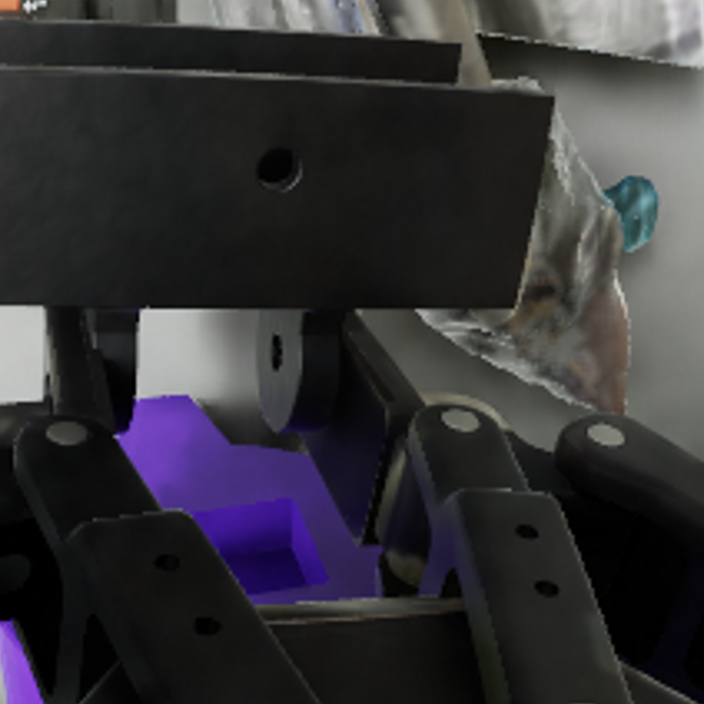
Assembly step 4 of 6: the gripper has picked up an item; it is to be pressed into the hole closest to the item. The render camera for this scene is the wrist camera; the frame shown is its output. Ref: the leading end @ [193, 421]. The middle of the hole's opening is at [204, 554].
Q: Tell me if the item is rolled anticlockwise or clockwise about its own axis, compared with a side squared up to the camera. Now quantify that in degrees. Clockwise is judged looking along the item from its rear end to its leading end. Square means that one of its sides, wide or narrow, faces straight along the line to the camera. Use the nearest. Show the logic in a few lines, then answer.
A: Across its leading end, its midline runs from [77, 421] to [304, 420]
Square to the camera, that would run from [78, 406] to [308, 435]
So it's rolled about 14° anticlockwise
Answer: 14° anticlockwise
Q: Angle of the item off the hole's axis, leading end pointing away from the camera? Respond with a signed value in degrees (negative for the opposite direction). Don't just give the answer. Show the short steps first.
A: If it were straight, the item would be seen about 60° from end-on
It's seen about 59° from end-on
Its rear end leans 60 - 59 = 1° nearer to the camera, so its leading end points further from the camera
Answer: 1
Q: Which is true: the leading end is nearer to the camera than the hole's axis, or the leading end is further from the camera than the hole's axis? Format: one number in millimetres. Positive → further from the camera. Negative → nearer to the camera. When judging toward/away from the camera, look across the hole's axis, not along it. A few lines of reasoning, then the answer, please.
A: Leading end at [193, 421], hole at [204, 554]
Gap along the axis ≈ 28.7 mm
Pushed straight in, it lands at [200, 568]
Its miss has a component of 14.4 px nearer to the camera
Scale that way ≈ 3.54 px/mm
Offset = 14.4 / 3.54 = 4.1 mm
Answer: -4.1
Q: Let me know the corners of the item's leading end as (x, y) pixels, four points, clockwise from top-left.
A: [74, 401], [295, 401], [314, 440], [81, 442]
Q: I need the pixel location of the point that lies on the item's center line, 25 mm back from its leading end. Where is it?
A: [212, 273]
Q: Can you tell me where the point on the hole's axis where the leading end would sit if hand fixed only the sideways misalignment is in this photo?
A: [197, 408]
